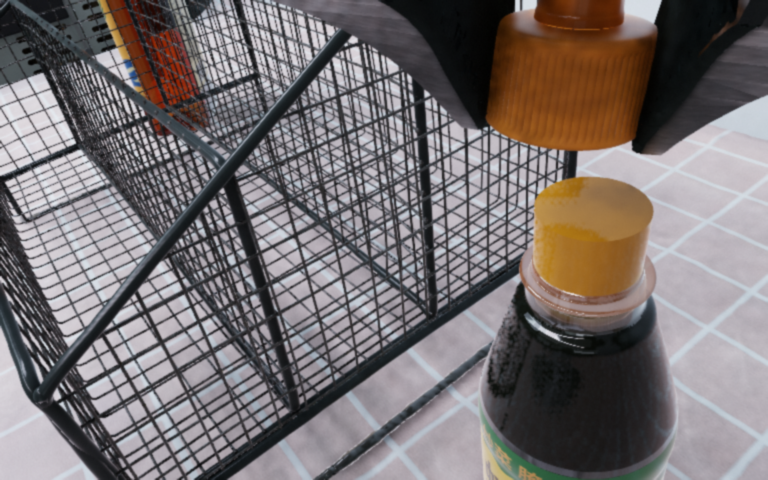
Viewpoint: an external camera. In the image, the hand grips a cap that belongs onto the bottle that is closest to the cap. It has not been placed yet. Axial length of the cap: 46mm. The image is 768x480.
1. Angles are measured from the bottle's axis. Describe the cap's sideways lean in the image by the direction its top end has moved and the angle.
Right, 6°
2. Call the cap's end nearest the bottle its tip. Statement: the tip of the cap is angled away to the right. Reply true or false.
false
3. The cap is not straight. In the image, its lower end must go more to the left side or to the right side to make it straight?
right
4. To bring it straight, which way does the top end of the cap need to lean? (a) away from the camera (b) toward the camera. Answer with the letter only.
b
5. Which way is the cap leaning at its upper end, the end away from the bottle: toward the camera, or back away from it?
Back away from it
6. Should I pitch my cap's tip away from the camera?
Yes.
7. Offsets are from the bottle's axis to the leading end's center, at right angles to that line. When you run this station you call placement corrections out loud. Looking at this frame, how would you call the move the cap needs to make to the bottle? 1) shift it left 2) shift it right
2
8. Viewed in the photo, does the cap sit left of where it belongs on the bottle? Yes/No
Yes
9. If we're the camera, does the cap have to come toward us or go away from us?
toward us
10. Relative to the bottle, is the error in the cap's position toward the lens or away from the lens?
Away from the lens
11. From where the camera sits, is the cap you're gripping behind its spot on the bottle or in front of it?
Behind
